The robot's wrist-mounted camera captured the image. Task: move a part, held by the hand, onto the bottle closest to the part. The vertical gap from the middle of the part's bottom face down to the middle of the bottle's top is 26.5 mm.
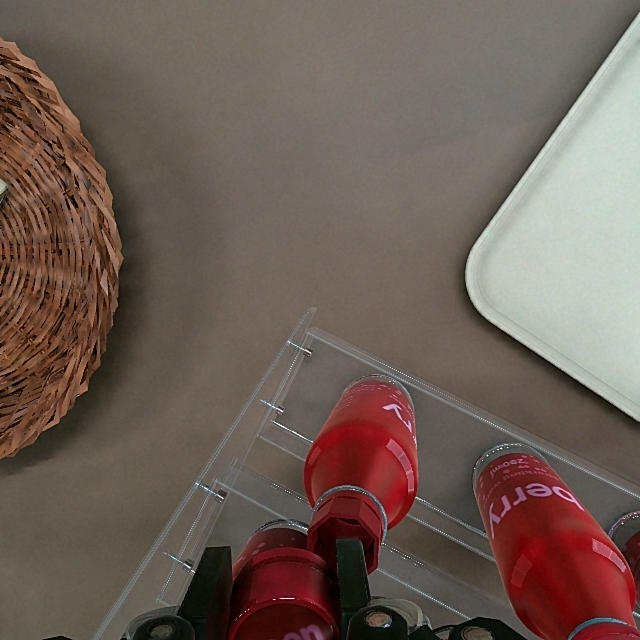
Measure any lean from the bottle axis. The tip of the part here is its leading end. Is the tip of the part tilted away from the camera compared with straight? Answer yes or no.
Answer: no
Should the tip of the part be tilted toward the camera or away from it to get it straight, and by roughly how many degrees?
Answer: Away from the camera, 5°
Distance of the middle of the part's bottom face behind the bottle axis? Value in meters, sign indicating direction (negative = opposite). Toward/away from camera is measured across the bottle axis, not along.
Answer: +0.0043
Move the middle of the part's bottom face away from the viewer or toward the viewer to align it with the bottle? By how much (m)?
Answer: Toward, 0.0043 m
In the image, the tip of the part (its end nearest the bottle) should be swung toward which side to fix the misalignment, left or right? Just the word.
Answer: right
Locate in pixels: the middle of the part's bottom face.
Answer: (286, 596)
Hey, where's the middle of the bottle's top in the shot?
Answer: (342, 548)
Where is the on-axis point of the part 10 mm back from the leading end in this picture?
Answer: (285, 624)
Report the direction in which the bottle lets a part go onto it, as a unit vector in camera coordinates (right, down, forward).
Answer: [0.16, -0.06, 0.99]
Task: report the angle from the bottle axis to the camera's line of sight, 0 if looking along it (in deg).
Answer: 27°
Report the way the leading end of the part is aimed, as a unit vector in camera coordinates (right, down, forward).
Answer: [-0.03, -0.21, 0.98]
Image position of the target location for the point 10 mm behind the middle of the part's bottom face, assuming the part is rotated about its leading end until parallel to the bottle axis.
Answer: (277, 618)
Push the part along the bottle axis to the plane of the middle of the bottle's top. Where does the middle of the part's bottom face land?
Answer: (305, 548)
